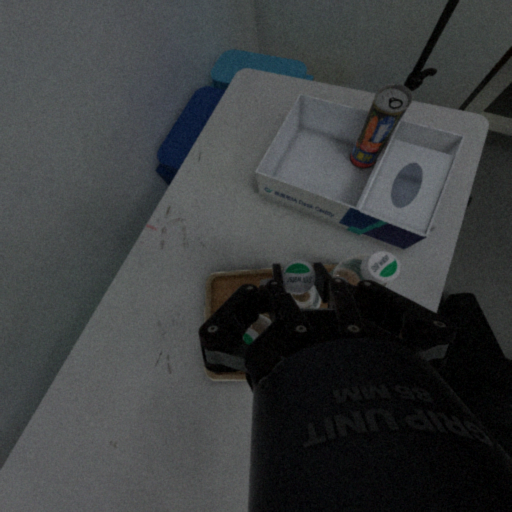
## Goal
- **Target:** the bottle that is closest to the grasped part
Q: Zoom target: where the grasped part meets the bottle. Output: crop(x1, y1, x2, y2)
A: crop(260, 230, 360, 330)
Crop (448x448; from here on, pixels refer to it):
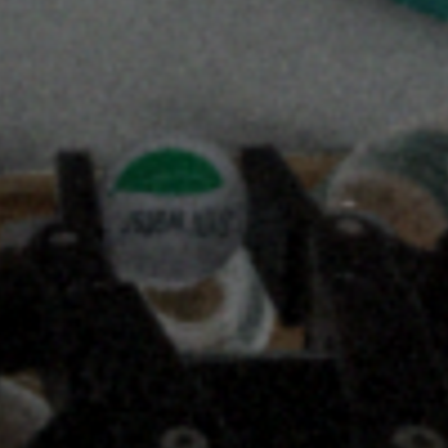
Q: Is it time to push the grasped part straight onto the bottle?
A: Not yet. Tilt the grasped part's tail end 4 deg left, pivoting on its lower end. Shift the grasped part 5.6 mm right and 12.1 mm down in the image. Then slide it straight on.
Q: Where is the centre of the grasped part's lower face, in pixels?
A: (163, 214)
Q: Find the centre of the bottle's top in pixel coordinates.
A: (188, 274)
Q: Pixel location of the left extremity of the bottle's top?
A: (131, 275)
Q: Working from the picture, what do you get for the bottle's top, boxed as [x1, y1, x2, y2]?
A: [131, 219, 245, 332]
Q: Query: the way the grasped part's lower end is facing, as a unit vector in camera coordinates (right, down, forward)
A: [0.06, 0.23, 0.97]
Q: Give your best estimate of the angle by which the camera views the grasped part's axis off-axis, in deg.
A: 10 deg
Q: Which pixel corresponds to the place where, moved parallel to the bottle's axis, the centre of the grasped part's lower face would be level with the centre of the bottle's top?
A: (161, 222)
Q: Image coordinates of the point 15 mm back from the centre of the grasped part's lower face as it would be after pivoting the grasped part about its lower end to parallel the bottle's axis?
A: (167, 203)
